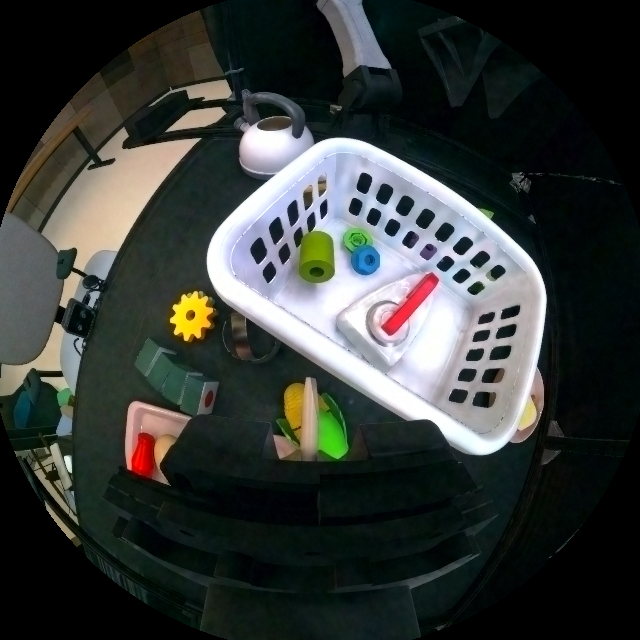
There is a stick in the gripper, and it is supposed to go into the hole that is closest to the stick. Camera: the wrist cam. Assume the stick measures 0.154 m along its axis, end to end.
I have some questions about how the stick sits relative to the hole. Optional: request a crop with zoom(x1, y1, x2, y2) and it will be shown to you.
zoom(150, 220, 400, 470)
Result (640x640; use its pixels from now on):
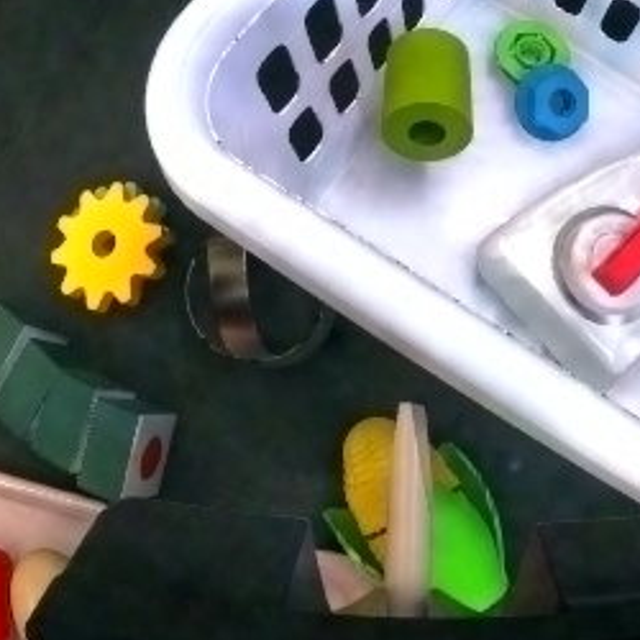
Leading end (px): x=412, y=404
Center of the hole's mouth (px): x=426, y=133
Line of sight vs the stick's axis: 86 deg
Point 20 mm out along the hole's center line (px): x=426, y=179
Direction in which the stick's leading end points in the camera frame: [0.02, -0.95, 0.31]
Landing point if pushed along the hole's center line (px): x=417, y=128
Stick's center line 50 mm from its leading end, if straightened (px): x=411, y=590
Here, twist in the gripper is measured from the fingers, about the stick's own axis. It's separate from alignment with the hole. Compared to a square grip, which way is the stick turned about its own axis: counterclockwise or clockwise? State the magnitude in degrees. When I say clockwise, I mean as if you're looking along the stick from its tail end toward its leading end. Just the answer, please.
Counterclockwise, 18 deg
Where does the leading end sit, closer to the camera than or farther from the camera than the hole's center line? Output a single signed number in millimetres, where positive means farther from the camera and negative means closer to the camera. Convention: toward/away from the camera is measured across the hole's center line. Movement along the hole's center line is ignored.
-2
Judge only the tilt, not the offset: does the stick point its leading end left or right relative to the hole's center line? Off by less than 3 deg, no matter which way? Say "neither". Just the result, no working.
neither
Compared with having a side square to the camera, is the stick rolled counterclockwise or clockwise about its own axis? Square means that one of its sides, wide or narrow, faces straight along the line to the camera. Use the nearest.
Counterclockwise
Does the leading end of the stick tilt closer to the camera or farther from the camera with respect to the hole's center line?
Closer
